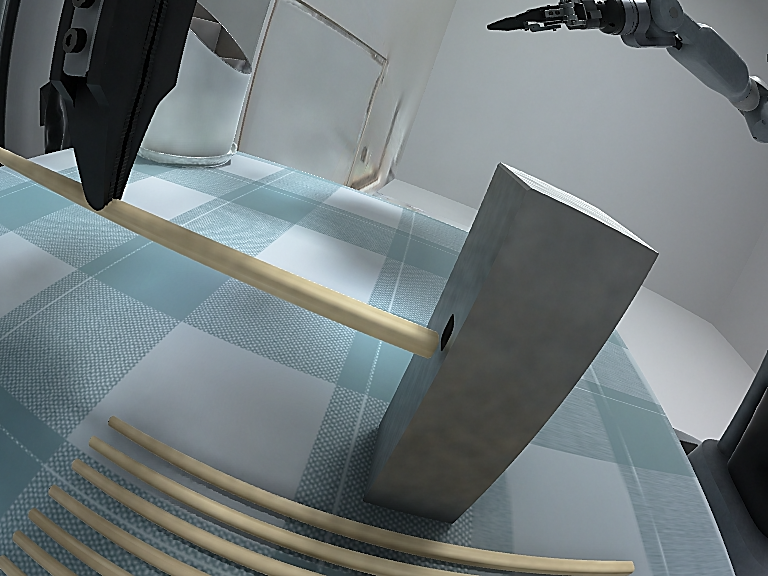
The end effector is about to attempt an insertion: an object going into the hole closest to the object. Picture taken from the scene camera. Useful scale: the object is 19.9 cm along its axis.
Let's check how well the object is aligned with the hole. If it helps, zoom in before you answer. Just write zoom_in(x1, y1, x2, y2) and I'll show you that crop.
zoom_in(300, 250, 490, 440)
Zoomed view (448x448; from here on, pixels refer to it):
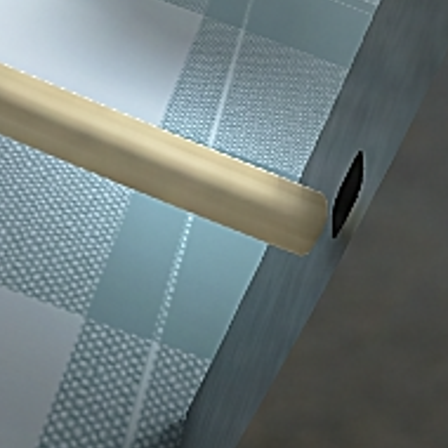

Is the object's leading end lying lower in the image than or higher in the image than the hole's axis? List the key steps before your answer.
Leading end at [317, 226], hole at [347, 194]
Gap along the axis ≈ 1.8 mm
Pushed straight in, it lands at [334, 232]
Its miss has a component of 39.9 px down in the image
Scale that way ≈ 10.03 px/mm
Offset = 39.9 / 10.03 = 4.0 mm
Final answer: lower

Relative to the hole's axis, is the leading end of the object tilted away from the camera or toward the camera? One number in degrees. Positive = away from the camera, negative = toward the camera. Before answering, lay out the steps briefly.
If it were straight, the object would be seen about 79° from end-on
It's seen about 76° from end-on
Its rear end leans 79 - 76 = 3° toward the camera, so its leading end points away from the camera
Final answer: +3

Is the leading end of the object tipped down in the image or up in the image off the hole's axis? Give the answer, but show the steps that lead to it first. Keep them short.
Leading end at [317, 226]
30 mm back along its center line: [34, 112]
If it were straight, that would be at [31, 124]
The difference has a component of 12.7 px up in the image
At about 10.24 px/mm, that's 12.7 / 10.24 = 1.2 mm
Its rear end leans asin(1.2 / 30) = 2° that way, so its leading end points down in the image
Final answer: down
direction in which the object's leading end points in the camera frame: [0.92, 0.38, 0.07]
